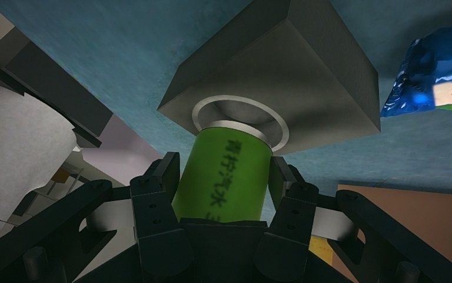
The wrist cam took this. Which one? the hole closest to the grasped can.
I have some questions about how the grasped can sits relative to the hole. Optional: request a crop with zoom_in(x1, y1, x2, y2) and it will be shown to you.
zoom_in(160, 50, 370, 260)
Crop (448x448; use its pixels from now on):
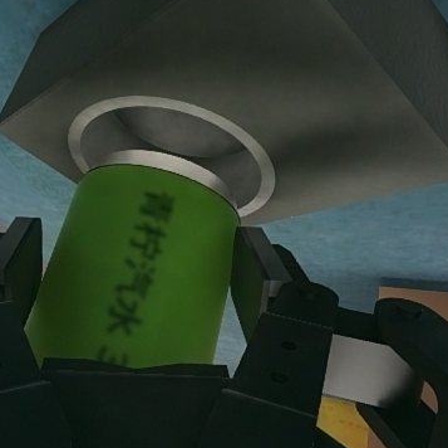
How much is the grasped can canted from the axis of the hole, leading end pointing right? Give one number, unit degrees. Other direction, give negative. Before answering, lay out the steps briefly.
Leading end at [163, 190]
50 mm back along its center line: [121, 337]
If it were straight, that would be at [122, 335]
The difference has a component of 0.5 px left
At about 3.43 px/mm, that's 0.5 / 3.43 = 0.1 mm
Its back end leans asin(0.1 / 50) = 0° that way
Answer: 0
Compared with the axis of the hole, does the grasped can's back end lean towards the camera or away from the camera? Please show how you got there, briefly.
Leading end at [163, 190]
50 mm back along its center line: [121, 337]
If it were straight, that would be at [122, 335]
The difference has a component of 2.7 px away from the camera
At about 0.87 px/mm, that's 2.7 / 0.87 = 3.1 mm
Its back end leans asin(3.1 / 50) = 4° that way, so its leading end points towards the camera
Answer: away
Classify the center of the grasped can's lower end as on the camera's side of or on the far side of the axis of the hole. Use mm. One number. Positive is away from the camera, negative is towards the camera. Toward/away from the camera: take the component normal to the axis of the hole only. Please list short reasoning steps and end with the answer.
Leading end at [163, 190], hole at [168, 168]
Gap along the axis ≈ 2.4 mm
Pushed straight in, it lands at [165, 184]
Its miss has a component of 16.6 px away from the camera
Scale that way ≈ 1.6 px/mm
Offset = 16.6 / 1.6 = 10.4 mm
Answer: +10.4
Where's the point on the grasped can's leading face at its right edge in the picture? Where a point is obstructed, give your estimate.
[234, 211]
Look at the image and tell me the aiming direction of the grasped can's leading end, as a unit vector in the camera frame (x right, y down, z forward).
[0.27, -0.86, 0.43]
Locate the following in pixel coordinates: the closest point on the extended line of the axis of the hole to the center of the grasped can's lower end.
[166, 174]
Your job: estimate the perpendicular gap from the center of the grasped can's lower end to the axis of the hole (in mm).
10.4
